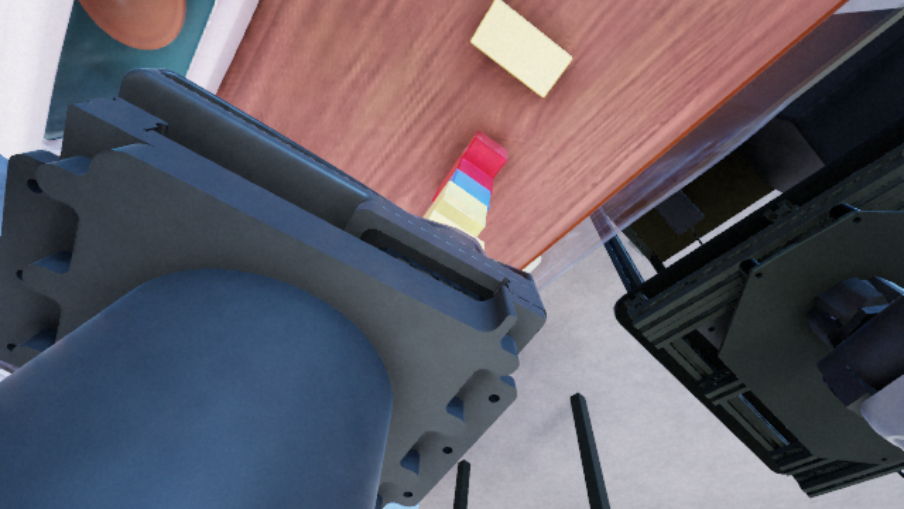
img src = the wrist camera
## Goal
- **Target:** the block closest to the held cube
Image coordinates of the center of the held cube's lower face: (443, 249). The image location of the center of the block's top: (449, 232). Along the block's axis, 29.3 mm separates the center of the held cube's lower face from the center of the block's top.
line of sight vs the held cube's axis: 22.9 deg
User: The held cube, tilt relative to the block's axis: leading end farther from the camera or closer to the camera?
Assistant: farther
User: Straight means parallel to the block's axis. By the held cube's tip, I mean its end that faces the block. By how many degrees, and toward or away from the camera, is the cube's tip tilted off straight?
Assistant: 6.2 degrees, away from the camera.
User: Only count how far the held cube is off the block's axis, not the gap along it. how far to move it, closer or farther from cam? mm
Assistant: farther, 4.6 mm
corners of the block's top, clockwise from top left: (442, 196), (486, 226), (455, 264), (413, 237)
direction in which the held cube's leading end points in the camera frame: [0.10, -0.38, 0.92]
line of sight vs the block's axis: 26.4 deg
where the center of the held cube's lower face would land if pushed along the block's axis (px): (451, 224)
